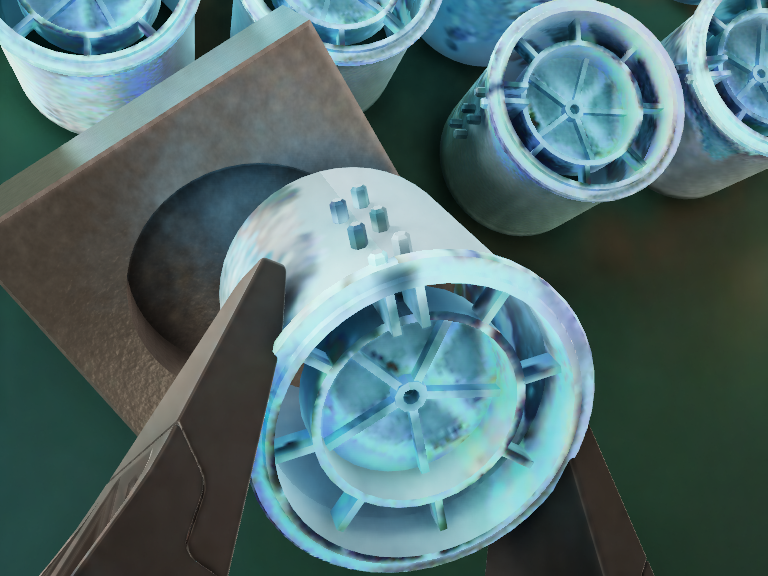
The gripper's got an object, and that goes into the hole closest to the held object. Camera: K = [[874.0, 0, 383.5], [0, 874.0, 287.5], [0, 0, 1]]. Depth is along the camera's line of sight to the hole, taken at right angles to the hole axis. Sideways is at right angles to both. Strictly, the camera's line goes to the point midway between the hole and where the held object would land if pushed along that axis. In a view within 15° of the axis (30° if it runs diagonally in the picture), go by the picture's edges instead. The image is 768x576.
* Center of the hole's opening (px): [257, 285]
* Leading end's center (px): [344, 287]
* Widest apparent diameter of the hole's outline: 254 px
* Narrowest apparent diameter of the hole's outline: 230 px
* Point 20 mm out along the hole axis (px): [272, 325]
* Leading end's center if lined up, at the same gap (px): [265, 307]
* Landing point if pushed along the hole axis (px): [332, 267]
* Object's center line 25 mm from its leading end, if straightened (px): [377, 340]
